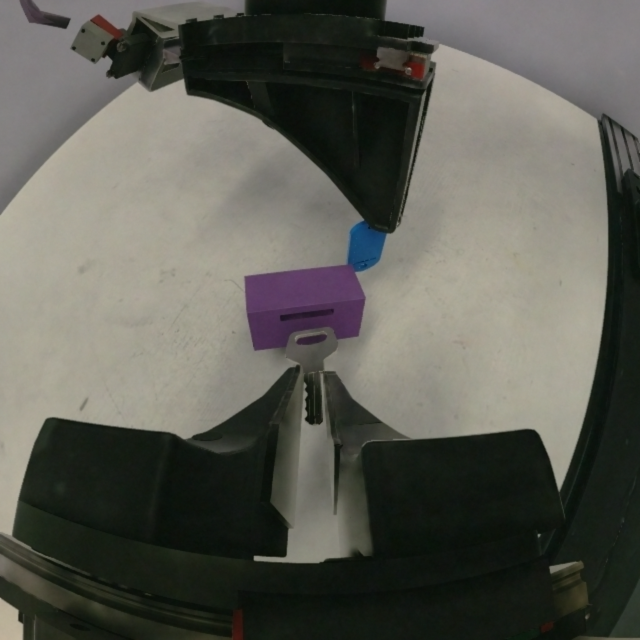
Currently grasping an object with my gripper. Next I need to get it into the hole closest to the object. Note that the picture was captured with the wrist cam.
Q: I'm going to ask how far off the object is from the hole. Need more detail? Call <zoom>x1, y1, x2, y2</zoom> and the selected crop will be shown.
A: <zoom>220, 240, 430, 450</zoom>
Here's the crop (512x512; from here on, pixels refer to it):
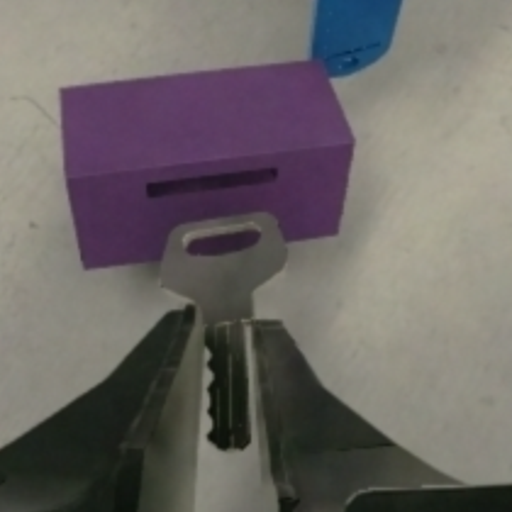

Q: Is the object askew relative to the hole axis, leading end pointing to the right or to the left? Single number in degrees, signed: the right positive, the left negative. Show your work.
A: Leading end at (222, 220)
50 mm back along its center line: (228, 450)
If it were straight, that would be at (277, 447)
The difference has a component of 48.7 px to the left
At about 6.07 px/mm, that's 48.7 / 6.07 = 8.0 mm
Its rear end leans asin(8.0 / 50) = 9° that way, so its leading end points to the right
Answer: 9

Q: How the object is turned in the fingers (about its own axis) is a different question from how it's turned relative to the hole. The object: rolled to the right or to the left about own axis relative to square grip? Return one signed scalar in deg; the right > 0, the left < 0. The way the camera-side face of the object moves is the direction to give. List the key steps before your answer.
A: Across its leading end, its midline runs from (173, 228) to (273, 212)
Square in the fingers, that would run from (171, 222) to (273, 218)
So it's rolled about 10° to the left
Answer: -10

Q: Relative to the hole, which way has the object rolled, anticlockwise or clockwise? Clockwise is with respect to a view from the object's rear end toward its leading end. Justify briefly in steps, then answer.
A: Across its leading end, its midline runs from (173, 228) to (273, 212)
Matched to the hole, that would run from (171, 220) to (273, 219)
So it's rolled about 13° anticlockwise
Answer: Anticlockwise

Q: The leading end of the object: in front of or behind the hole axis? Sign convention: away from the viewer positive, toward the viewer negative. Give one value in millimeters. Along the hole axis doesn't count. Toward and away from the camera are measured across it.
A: -2.0

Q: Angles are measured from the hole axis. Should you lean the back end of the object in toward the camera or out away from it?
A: away
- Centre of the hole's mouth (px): (212, 182)
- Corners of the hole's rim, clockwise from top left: (145, 183), (277, 167), (276, 181), (147, 198)
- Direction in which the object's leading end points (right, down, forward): [-0.03, -0.74, 0.68]
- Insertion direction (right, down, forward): [-0.20, -0.73, 0.65]
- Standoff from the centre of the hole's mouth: 12.4 mm
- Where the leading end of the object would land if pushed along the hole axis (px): (212, 176)
